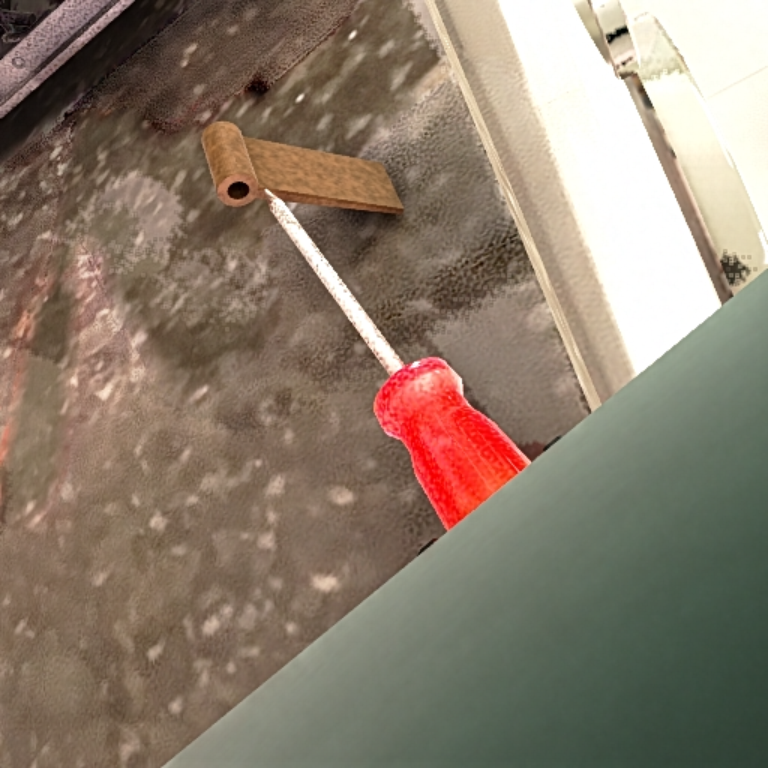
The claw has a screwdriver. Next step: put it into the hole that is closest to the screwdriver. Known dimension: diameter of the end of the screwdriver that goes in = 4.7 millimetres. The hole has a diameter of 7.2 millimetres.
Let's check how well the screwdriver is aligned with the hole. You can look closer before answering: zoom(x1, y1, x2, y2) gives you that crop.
zoom(190, 130, 340, 280)
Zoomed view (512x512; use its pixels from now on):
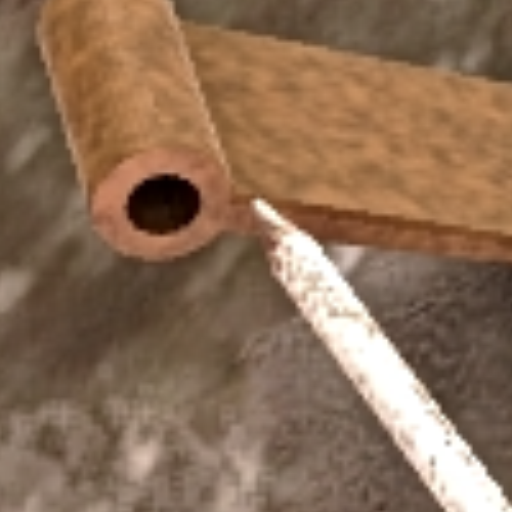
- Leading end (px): (256, 205)
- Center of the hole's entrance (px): (163, 205)
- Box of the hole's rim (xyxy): [124, 174, 201, 235]
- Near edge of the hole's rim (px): (153, 176)
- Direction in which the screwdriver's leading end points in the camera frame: [-0.50, -0.71, 0.51]
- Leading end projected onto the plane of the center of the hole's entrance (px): (252, 196)
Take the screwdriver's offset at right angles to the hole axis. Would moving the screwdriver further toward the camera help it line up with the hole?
Yes
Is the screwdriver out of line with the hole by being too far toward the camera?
No
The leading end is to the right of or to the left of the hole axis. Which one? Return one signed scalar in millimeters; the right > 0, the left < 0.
8.4
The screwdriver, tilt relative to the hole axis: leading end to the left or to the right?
Left
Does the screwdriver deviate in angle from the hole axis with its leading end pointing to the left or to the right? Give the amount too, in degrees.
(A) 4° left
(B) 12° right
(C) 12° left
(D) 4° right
C
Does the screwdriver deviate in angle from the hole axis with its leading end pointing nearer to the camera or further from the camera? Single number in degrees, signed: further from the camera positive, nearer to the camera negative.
3
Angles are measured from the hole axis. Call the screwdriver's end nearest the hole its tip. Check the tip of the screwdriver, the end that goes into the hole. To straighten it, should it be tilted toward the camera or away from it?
Toward the camera
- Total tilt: 12°
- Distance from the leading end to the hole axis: 8.6 mm
